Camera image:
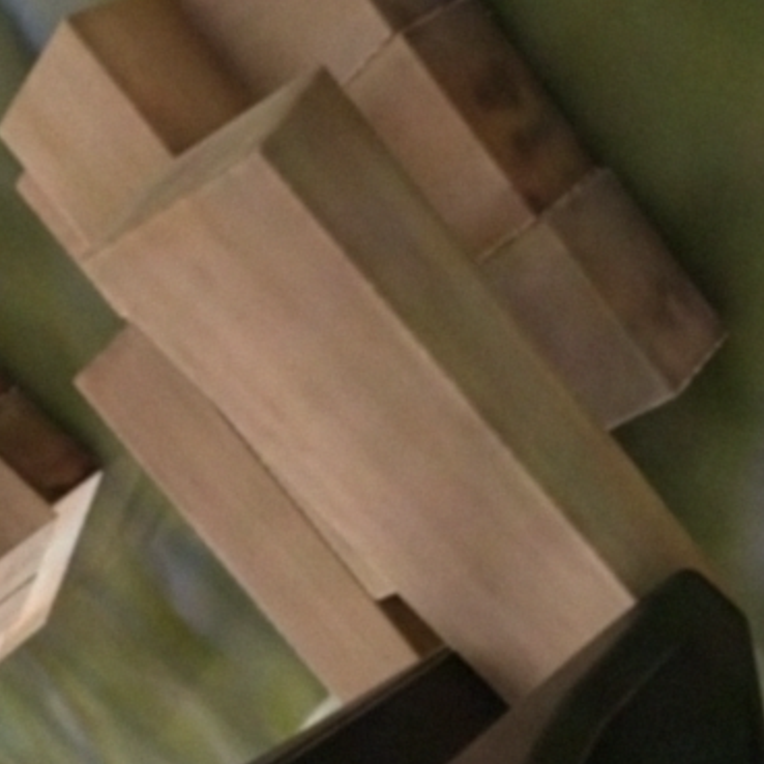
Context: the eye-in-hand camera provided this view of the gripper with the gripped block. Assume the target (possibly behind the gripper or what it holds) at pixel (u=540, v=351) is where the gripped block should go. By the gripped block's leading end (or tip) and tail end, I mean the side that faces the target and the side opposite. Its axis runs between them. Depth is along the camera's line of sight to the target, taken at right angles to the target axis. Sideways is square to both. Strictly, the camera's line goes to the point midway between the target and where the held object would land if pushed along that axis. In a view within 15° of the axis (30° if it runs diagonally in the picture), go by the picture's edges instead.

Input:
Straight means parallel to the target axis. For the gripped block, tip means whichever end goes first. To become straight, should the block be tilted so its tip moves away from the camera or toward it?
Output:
It should be tilted so its tip moves toward the camera.
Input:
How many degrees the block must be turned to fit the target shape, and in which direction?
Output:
10.2° counterclockwise
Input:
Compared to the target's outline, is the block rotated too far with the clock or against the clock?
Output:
with
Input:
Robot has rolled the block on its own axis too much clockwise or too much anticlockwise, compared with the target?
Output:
clockwise
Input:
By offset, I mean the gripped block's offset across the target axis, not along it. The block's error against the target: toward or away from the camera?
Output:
Toward
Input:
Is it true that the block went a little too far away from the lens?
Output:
No
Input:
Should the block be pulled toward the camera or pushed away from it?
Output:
pushed
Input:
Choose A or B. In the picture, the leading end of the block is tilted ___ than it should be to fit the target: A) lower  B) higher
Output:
B
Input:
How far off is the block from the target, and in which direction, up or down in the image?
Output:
1.1 mm up
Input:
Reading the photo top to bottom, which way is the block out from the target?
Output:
Toward the top
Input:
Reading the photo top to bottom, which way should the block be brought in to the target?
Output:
Toward the bottom
